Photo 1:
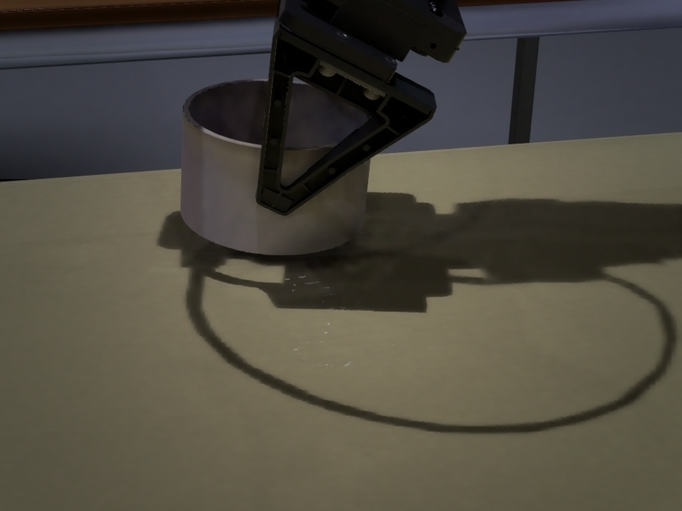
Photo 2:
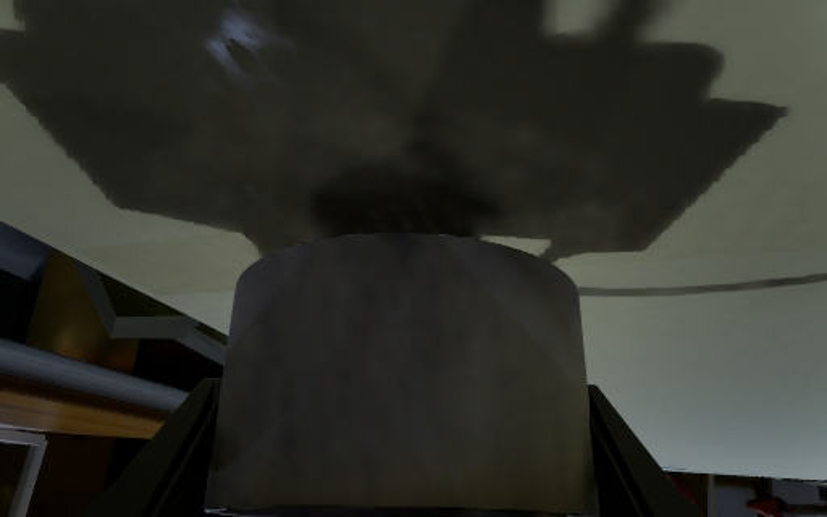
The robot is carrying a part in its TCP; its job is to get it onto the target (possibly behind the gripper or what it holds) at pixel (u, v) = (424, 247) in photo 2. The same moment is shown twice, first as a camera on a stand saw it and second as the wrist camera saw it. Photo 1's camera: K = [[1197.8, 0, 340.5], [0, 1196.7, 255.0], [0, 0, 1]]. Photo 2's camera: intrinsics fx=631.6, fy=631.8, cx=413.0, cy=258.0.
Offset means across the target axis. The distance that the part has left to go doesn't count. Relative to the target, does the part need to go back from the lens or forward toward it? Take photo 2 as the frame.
Back from the lens, 6 mm.

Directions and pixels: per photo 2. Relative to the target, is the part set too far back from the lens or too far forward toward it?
Too far forward toward the lens, 6 mm.

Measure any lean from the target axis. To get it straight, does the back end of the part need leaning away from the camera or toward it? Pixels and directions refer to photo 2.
Away from the camera

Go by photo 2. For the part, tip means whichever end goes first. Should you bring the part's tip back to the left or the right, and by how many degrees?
The right, 3°

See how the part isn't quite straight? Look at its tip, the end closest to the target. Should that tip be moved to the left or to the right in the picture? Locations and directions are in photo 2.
Right

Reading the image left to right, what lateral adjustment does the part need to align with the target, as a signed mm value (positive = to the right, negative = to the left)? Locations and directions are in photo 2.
+3 mm
